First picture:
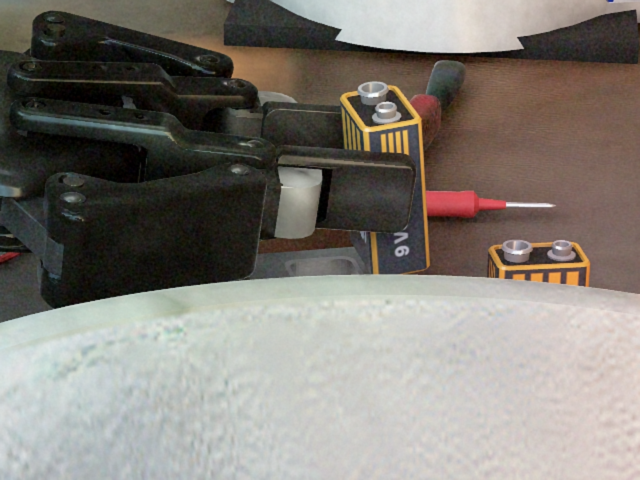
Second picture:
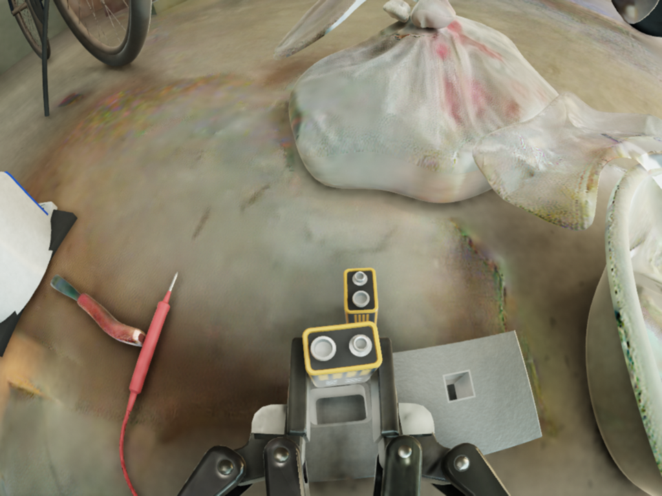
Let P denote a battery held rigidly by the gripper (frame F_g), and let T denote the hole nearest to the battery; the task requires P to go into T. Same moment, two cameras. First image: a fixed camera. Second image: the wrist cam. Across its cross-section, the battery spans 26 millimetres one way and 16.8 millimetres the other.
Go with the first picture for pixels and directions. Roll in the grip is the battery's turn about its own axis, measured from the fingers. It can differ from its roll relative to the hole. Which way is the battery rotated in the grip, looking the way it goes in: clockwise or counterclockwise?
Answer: counterclockwise

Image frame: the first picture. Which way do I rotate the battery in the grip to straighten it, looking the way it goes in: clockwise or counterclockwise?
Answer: clockwise

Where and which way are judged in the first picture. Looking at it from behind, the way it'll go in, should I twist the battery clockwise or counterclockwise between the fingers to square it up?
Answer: clockwise

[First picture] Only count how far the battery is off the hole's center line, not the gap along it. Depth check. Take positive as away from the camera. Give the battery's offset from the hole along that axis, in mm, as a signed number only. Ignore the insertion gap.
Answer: +1

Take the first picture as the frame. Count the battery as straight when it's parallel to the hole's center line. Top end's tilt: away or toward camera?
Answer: toward

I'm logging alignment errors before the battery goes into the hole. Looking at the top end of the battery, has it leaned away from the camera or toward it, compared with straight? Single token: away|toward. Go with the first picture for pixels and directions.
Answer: toward

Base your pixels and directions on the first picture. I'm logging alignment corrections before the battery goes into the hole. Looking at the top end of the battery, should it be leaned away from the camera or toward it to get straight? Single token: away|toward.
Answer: away

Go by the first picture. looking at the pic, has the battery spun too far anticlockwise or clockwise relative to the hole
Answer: anticlockwise

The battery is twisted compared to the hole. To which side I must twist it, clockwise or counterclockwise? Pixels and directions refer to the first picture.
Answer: Clockwise

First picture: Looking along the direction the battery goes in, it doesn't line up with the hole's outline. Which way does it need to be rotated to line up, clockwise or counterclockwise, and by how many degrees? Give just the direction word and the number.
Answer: clockwise 2

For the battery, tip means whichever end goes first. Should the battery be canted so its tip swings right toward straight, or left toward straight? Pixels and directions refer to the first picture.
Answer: Left

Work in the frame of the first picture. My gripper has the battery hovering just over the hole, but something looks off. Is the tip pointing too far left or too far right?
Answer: Too far right.

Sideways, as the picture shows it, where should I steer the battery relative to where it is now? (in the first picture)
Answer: Further left

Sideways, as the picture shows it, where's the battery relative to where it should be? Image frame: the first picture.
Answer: Too far right

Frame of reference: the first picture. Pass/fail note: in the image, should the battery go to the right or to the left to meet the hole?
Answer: To the left
